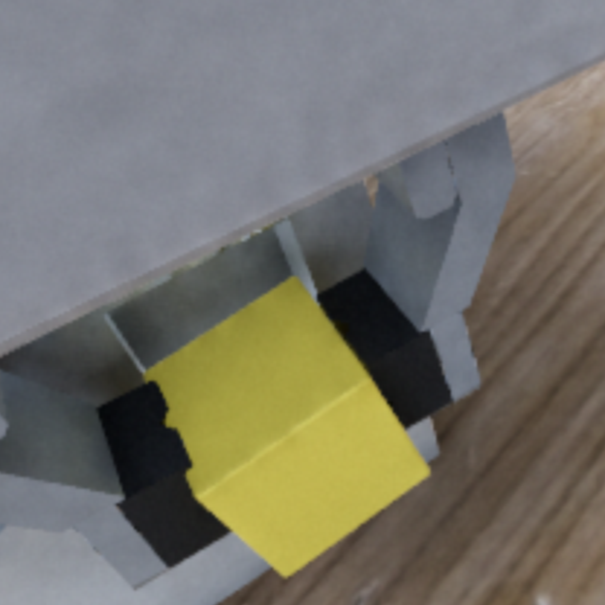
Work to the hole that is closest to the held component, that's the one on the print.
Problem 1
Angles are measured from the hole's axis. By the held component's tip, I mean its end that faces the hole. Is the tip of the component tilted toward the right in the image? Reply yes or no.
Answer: yes

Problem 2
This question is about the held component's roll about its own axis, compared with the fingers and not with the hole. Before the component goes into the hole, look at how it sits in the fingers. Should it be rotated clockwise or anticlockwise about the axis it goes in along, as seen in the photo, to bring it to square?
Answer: It should be rotated clockwise.

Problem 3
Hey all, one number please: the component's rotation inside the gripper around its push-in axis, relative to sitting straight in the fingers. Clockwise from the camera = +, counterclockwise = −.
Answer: -7.2°

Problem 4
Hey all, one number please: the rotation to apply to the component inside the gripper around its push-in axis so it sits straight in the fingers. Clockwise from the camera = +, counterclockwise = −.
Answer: 7.2°

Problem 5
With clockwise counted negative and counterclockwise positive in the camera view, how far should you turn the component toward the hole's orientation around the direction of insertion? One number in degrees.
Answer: -8.3°

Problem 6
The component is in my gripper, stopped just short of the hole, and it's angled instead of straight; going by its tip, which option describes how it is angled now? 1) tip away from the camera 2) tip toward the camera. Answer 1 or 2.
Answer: 1

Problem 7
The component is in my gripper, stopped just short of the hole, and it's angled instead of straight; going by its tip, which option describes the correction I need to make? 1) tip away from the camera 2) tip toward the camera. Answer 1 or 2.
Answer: 2

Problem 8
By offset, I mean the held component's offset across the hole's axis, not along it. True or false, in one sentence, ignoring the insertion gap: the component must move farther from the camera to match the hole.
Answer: False, it must not move farther from the camera.
